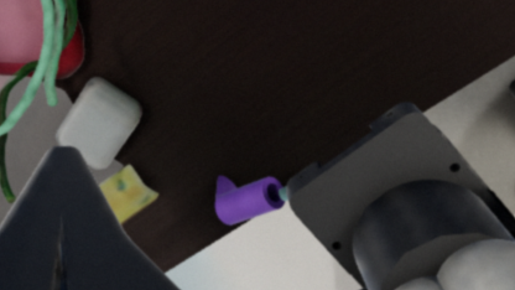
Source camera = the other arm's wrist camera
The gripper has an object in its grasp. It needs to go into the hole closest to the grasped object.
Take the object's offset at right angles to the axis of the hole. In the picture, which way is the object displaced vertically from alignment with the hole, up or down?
Down
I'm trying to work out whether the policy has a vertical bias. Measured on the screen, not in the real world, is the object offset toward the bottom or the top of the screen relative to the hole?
Bottom
